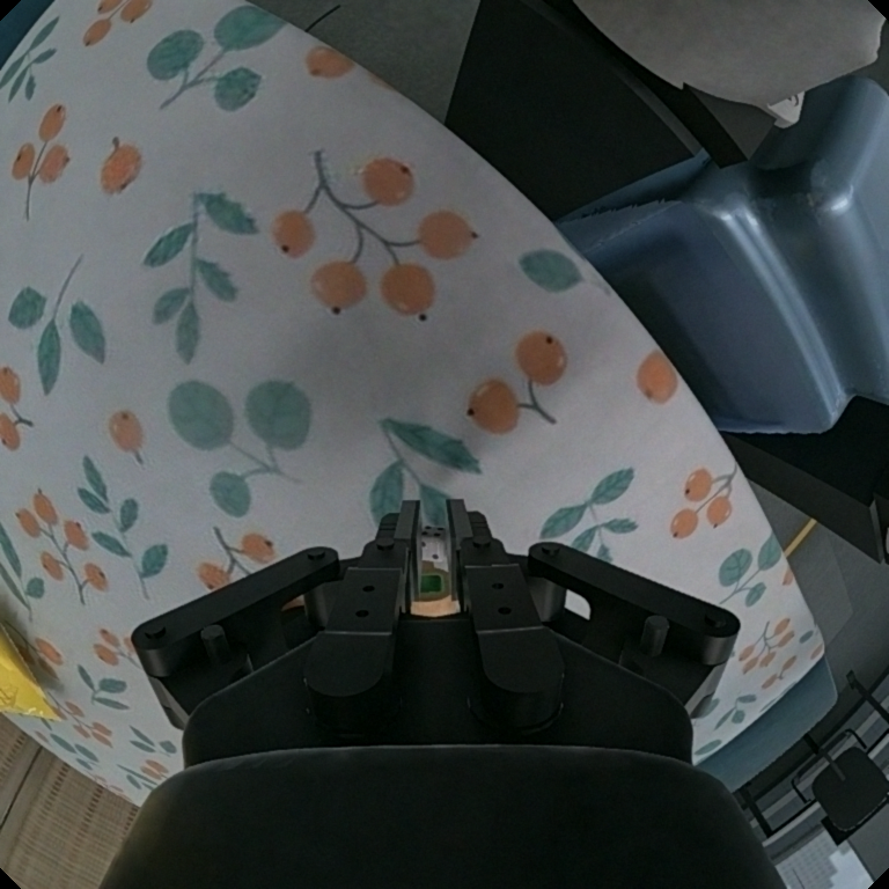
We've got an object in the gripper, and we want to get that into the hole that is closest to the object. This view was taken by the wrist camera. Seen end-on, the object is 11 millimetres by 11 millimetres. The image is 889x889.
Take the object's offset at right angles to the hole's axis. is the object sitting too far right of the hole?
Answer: yes
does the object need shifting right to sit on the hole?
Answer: no
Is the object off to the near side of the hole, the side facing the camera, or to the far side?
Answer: near
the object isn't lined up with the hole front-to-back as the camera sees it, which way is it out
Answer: forward, toward the camera
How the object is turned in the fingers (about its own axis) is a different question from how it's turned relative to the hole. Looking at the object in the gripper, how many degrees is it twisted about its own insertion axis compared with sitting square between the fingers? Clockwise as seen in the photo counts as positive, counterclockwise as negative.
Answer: 16.0°
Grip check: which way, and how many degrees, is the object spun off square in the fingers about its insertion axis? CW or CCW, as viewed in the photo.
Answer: CW 16.0°
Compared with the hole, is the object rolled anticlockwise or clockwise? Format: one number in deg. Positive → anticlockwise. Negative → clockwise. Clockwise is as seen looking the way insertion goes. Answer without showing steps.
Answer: -20.0
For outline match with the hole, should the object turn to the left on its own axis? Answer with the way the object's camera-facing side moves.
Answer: no
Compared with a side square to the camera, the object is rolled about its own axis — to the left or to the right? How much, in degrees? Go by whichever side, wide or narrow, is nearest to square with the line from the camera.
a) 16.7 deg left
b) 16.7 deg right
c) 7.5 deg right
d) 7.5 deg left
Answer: a
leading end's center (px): (433, 555)
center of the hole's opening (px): (427, 583)
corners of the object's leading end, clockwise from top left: (424, 547), (449, 550), (443, 564), (416, 560)
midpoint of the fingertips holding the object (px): (434, 531)
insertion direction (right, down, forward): [0.01, 0.95, 0.31]
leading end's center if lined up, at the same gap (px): (426, 552)
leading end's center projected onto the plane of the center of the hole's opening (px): (434, 586)
